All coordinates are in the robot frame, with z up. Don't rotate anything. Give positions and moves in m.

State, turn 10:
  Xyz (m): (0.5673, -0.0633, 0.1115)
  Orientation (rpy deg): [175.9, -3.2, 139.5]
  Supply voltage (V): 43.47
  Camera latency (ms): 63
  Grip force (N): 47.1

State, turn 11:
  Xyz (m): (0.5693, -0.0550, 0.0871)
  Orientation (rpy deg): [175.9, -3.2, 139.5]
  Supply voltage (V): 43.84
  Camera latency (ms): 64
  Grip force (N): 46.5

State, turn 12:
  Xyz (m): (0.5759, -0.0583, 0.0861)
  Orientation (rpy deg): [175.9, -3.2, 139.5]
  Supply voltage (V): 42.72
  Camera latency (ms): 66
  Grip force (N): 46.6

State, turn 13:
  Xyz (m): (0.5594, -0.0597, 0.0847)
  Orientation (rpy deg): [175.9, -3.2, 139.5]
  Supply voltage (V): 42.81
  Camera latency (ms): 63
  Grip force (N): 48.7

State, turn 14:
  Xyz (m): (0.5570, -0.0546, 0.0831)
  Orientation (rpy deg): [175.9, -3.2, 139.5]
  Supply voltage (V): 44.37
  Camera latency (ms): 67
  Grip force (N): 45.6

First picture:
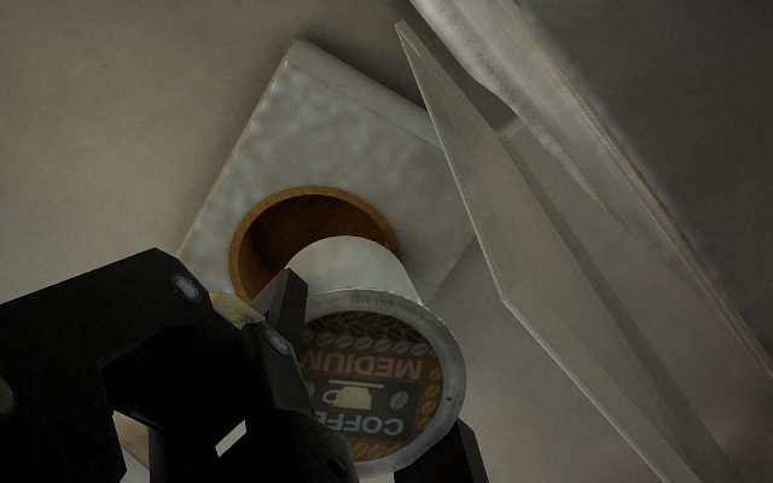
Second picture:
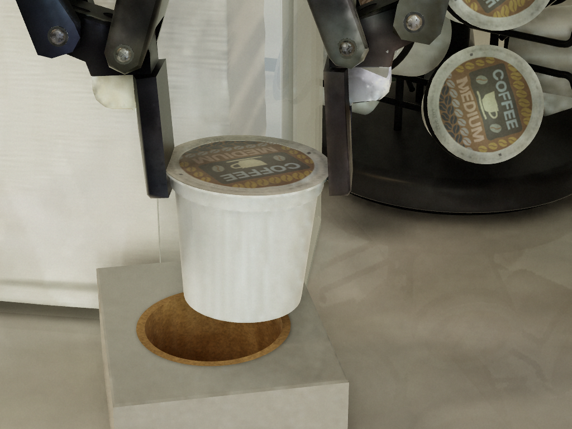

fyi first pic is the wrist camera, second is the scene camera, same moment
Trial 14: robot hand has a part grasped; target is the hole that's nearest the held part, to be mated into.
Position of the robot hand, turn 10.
(0.5673, -0.0633, 0.1115)
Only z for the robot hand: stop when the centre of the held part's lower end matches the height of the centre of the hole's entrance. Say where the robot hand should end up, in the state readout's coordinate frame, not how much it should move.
(0.5570, -0.0546, 0.0740)
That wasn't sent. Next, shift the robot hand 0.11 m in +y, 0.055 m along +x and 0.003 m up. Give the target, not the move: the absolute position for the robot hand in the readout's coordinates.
(0.6120, 0.0554, 0.0861)
